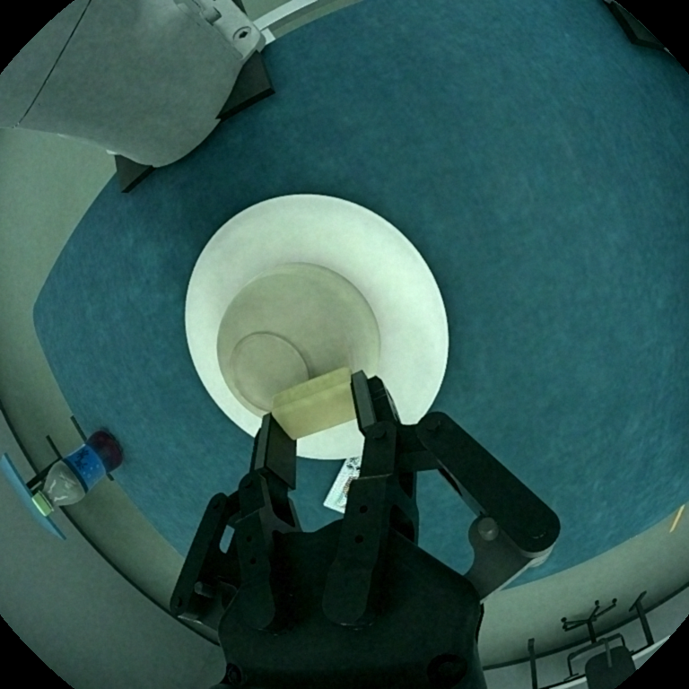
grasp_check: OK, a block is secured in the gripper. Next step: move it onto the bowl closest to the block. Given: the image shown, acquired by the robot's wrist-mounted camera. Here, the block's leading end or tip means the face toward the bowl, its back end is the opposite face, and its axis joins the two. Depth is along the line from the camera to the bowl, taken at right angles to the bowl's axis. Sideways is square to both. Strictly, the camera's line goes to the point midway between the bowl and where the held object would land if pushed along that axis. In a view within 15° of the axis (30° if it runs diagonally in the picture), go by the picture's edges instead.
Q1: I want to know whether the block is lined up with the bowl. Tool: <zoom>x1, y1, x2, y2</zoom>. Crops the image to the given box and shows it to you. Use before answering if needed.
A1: <zoom>90, 220, 460, 590</zoom>
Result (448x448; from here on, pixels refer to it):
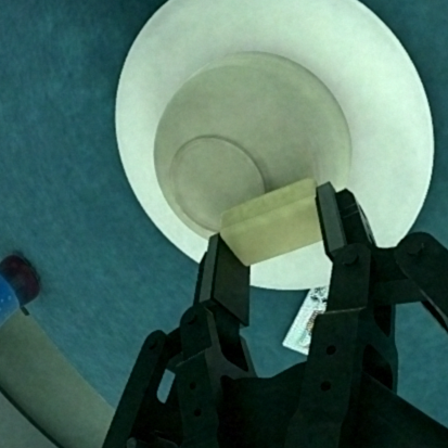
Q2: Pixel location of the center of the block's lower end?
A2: (276, 211)
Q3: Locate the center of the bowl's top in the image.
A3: (215, 188)
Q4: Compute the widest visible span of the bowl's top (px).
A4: 107
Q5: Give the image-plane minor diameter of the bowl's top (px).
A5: 86
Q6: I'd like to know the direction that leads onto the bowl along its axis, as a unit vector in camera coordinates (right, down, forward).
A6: [0.20, -0.32, 0.93]
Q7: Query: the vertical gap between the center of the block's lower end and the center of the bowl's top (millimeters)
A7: 7.4
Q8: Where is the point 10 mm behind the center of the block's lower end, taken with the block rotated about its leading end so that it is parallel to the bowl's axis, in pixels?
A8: (269, 222)
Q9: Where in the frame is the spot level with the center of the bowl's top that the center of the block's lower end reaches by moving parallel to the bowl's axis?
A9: (280, 203)
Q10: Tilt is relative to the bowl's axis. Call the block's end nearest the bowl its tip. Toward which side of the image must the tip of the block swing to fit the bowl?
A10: Right
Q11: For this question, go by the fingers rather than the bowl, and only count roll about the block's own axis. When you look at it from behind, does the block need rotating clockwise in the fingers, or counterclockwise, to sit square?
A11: counterclockwise
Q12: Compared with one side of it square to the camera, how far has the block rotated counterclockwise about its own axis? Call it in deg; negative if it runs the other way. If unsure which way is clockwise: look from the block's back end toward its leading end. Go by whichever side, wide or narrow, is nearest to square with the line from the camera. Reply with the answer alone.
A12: +21
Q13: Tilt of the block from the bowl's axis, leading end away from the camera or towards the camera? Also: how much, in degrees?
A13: 1 deg towards
